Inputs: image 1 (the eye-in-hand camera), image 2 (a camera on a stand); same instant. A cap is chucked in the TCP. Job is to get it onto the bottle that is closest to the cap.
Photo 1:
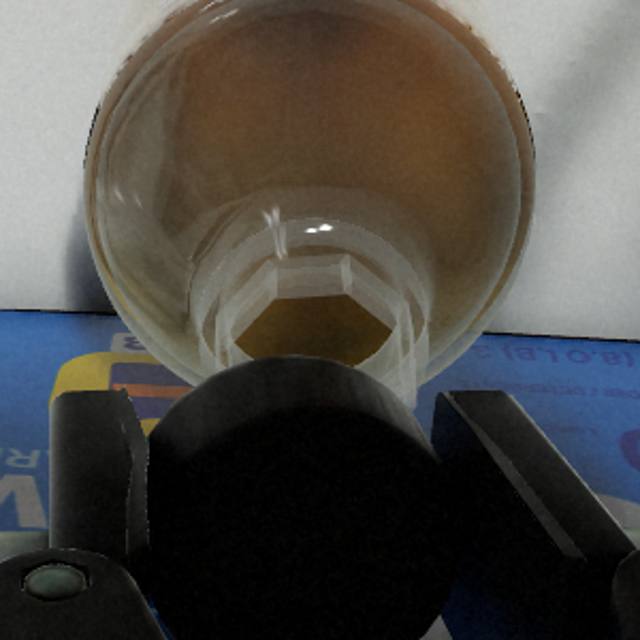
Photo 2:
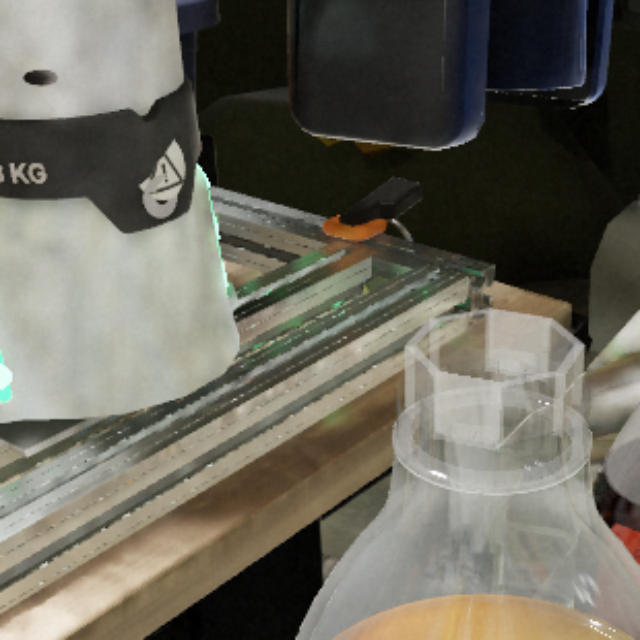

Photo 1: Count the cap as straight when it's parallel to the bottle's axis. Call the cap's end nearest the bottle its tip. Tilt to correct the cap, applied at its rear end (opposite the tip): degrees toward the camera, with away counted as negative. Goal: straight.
-3°
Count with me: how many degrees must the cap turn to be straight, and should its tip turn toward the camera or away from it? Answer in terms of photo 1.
3 degrees, toward the camera.
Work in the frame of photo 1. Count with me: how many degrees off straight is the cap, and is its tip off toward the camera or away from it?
3 degrees, away from the camera.
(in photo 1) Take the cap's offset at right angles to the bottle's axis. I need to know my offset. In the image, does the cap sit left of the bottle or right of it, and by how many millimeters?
Left of it, 3.9 mm
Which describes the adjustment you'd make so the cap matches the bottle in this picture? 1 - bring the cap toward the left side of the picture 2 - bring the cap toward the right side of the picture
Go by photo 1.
2
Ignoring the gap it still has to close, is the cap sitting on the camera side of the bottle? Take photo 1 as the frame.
Yes
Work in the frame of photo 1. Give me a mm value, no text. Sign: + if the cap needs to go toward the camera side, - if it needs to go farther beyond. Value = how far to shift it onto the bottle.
-3.7
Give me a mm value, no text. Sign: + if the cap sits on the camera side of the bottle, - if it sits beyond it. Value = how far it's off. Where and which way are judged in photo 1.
3.7
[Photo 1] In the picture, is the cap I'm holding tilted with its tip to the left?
Yes
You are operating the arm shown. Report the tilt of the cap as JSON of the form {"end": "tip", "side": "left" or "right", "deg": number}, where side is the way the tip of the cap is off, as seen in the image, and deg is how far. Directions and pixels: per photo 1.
{"end": "tip", "side": "left", "deg": 10}
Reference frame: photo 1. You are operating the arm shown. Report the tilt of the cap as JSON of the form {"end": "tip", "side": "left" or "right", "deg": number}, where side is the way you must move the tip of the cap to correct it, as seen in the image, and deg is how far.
{"end": "tip", "side": "right", "deg": 10}
